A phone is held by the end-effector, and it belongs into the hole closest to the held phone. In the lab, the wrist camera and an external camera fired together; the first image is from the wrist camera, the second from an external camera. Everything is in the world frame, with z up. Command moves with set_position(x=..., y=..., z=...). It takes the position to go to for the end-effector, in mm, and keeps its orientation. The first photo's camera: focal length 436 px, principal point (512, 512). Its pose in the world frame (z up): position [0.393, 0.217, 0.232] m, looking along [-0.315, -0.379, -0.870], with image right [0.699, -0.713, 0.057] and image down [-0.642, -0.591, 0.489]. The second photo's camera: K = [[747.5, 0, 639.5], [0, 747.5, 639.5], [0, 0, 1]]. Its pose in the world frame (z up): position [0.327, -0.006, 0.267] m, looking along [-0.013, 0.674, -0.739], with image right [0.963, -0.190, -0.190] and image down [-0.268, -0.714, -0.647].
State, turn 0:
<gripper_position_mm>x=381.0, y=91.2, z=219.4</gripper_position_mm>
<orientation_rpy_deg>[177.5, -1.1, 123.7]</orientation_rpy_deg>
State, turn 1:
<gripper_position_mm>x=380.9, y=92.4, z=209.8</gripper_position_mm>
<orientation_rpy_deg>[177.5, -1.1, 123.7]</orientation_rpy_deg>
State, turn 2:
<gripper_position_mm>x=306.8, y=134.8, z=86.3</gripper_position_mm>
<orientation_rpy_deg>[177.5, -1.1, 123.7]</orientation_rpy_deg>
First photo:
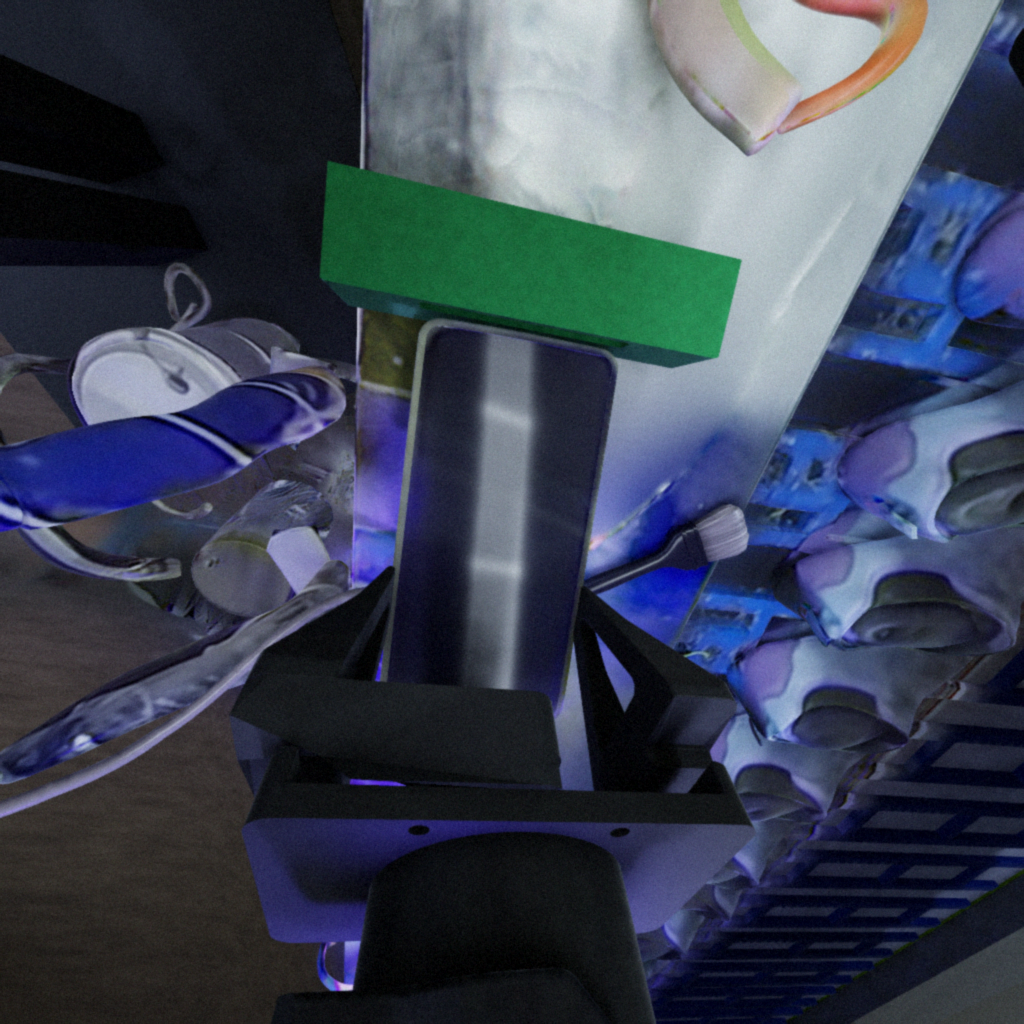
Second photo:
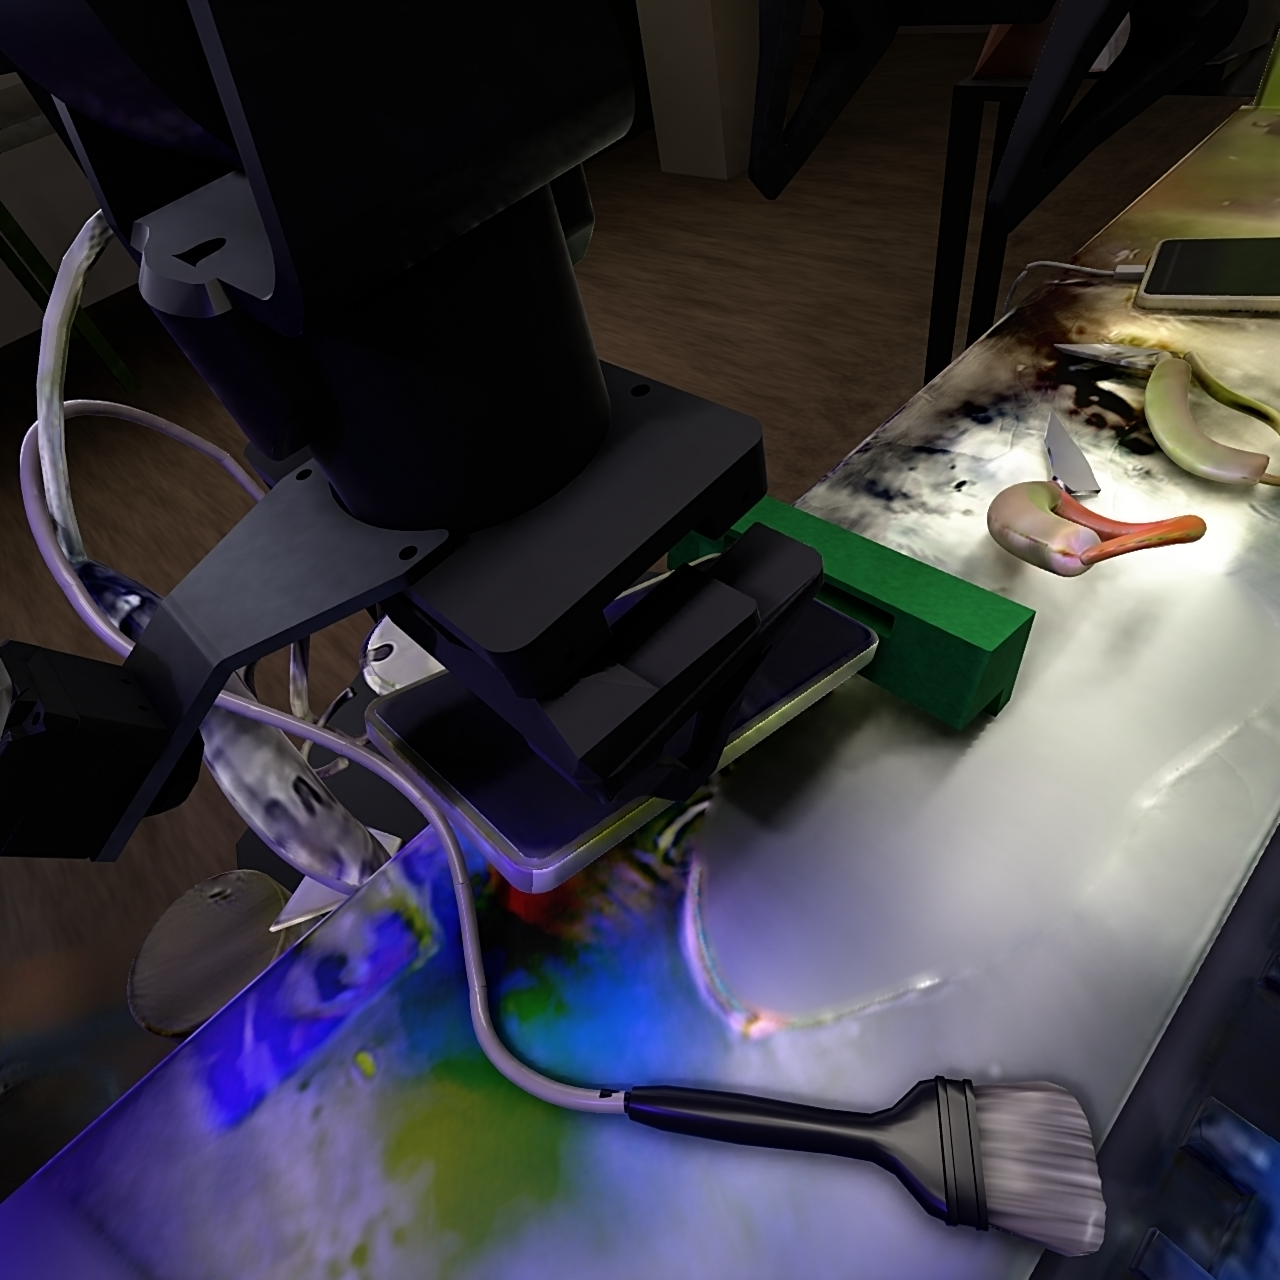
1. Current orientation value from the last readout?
[177.5, -1.1, 123.7]

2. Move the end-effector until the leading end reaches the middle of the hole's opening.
set_position(x=309.7, y=137.2, z=91.7)

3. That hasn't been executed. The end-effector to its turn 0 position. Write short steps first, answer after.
Now at x=306.8, y=134.8, z=86.3
Move by x=74.2, y=-43.6, z=133.1
x: 306.8 + 74.2 = 381.0
y: 134.8 - 43.6 = 91.2
z: 86.3 + 133.1 = 219.4
Final answer: set_position(x=381.0, y=91.2, z=219.4)
